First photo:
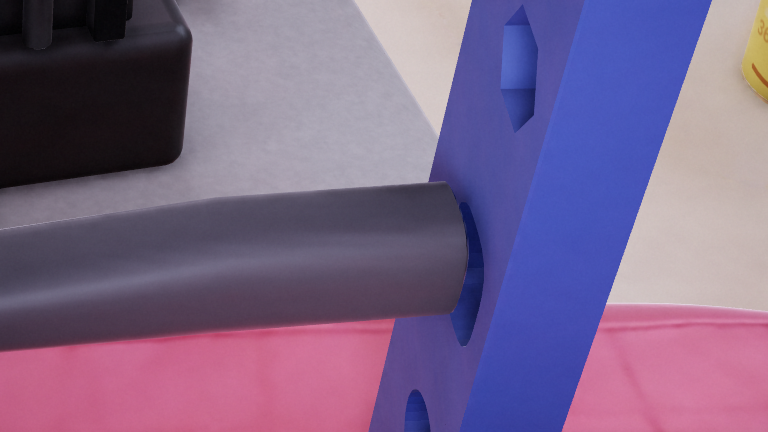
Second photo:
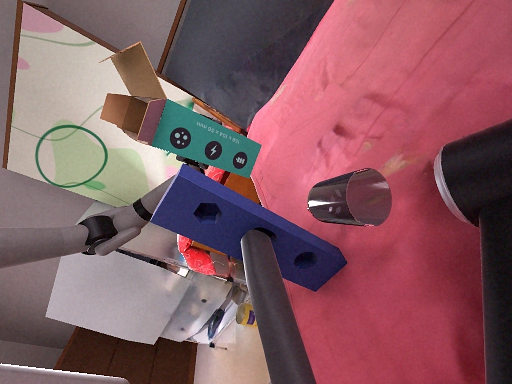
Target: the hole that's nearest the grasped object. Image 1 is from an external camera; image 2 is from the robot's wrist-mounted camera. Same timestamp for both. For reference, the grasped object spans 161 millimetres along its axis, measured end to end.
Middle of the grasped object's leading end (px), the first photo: (449, 247)
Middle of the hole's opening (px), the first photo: (463, 274)
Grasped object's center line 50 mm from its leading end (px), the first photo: (196, 265)
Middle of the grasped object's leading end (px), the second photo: (255, 240)
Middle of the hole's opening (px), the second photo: (261, 239)
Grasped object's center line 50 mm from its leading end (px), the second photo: (265, 285)
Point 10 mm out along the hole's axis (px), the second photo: (263, 247)
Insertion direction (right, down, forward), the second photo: [-0.11, -0.50, 0.86]
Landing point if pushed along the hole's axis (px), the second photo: (255, 237)
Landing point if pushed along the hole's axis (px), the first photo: (467, 247)
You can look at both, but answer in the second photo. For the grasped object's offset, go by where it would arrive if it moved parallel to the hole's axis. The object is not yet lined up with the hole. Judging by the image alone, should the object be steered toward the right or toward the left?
Toward the right
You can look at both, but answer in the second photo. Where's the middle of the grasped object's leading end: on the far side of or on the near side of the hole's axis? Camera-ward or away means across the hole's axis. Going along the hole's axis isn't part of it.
Near side
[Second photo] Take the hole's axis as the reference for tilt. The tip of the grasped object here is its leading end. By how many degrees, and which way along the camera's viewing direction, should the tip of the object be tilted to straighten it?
3° toward the camera
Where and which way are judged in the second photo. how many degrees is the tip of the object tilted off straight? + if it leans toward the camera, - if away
-3°
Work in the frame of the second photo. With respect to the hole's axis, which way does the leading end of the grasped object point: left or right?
Left
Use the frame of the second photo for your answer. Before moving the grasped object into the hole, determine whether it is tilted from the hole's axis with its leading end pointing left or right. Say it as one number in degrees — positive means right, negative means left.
-2
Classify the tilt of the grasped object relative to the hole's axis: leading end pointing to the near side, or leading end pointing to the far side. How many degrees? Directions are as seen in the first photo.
Far side, 3°
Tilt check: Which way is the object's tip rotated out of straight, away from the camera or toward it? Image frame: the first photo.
The tip is rotated 3° away from the camera.
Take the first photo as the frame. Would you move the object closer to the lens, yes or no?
No
